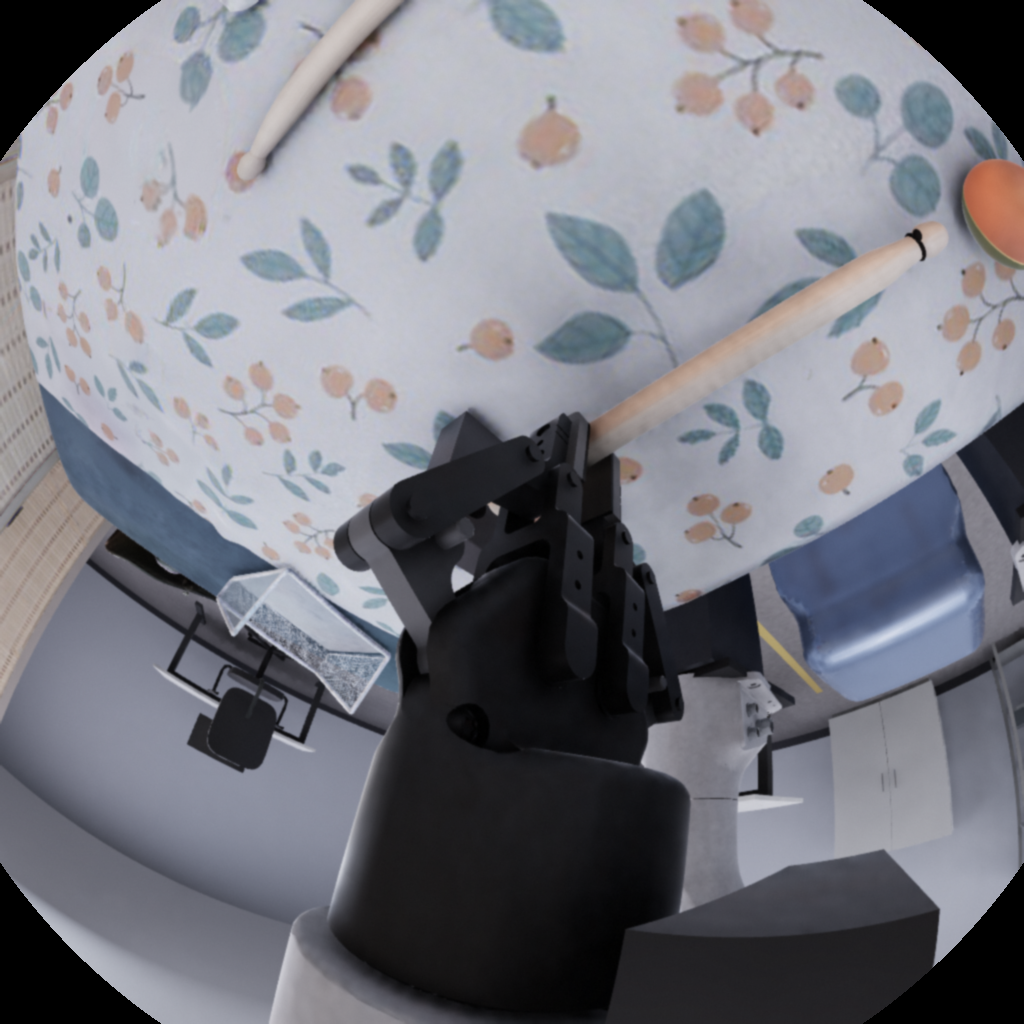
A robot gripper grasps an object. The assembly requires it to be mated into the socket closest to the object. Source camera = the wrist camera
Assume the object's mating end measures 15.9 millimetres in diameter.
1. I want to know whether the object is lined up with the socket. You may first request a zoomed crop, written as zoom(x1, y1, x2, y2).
zoom(420, 450, 540, 570)
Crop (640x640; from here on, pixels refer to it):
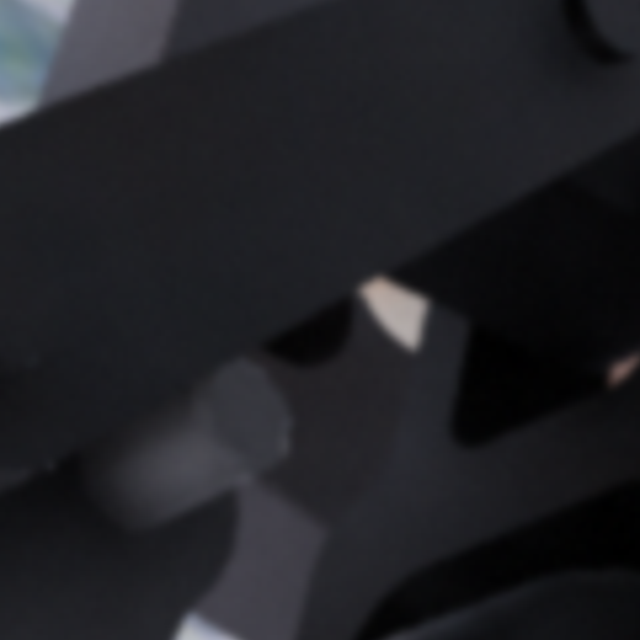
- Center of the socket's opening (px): [284, 277]
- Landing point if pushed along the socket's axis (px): [287, 349]
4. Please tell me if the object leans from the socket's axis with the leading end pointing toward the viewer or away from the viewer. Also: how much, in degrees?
Toward, 6 degrees
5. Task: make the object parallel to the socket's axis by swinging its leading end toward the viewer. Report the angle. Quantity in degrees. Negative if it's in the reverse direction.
-6
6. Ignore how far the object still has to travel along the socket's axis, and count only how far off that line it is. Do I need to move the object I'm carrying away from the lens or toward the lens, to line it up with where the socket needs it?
I need to move it away from the lens.
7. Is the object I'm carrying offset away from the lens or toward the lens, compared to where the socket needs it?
It's offset toward the lens.
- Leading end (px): [391, 294]
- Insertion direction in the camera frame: [-0.73, 0.36, 0.59]
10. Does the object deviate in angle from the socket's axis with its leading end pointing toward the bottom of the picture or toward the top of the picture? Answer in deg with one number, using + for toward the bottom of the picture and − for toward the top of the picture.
+4
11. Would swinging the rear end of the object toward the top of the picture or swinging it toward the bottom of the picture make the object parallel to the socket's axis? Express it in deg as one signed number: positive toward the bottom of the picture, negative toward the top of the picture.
+4
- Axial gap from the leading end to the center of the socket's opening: 13.2 mm
